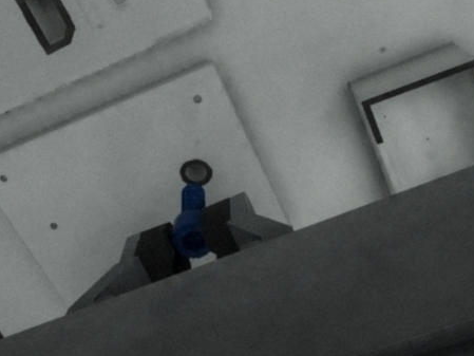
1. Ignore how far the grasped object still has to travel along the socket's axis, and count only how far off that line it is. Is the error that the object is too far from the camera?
No

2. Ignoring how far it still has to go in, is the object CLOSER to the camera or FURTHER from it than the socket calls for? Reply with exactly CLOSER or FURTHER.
CLOSER

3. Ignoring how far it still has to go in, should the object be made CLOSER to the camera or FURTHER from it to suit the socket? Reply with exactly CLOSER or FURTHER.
FURTHER

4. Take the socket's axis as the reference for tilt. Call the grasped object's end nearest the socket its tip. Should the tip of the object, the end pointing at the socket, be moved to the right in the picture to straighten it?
Yes

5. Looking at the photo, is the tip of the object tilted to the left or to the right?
To the left.

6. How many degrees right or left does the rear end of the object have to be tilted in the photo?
3.0° left.

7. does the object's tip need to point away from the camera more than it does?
no
